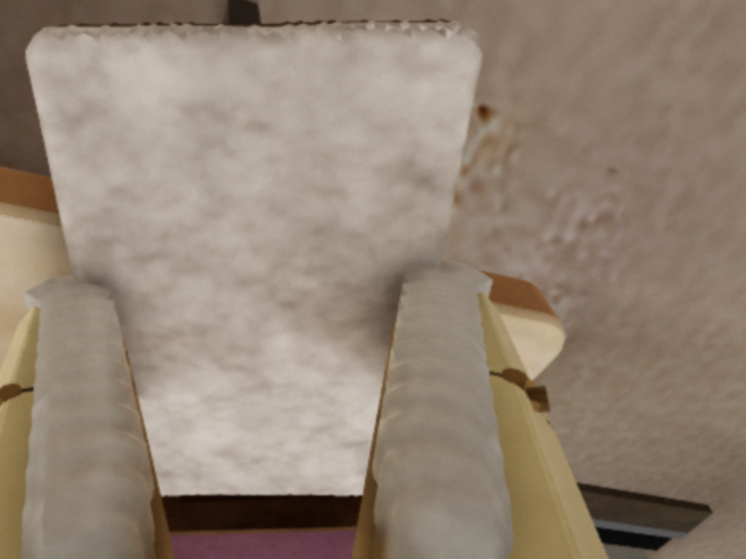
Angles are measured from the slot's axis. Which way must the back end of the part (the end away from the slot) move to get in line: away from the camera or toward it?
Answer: Toward it
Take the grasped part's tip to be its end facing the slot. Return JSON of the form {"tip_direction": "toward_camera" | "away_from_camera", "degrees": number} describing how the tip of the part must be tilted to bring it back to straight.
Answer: {"tip_direction": "away_from_camera", "degrees": 12}
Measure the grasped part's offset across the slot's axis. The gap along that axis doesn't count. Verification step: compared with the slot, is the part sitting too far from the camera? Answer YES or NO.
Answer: YES
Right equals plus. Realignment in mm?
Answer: -6 mm
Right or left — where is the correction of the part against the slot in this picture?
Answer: Left
